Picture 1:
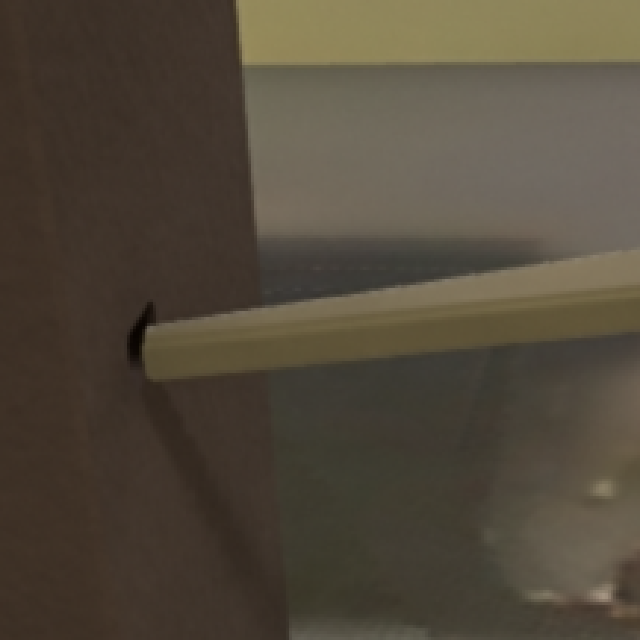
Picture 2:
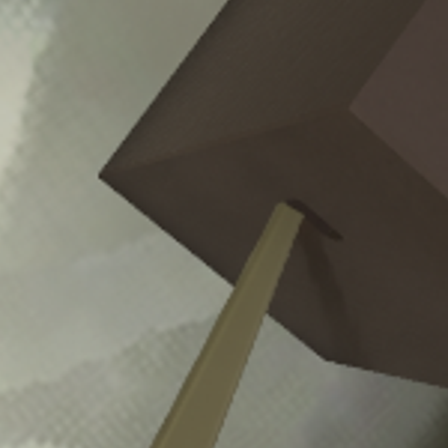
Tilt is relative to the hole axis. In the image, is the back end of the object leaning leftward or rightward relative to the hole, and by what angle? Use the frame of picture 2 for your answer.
Rightward, 11°
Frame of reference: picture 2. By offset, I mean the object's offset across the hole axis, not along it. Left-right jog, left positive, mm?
-2.4 mm
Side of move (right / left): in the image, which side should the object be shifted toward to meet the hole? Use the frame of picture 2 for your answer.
Right
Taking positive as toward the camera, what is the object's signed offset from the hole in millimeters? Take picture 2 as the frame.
+1.5 mm
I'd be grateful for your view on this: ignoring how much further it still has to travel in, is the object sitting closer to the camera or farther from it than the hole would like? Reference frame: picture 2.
closer
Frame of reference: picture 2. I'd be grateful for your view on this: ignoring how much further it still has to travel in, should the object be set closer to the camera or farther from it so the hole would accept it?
farther
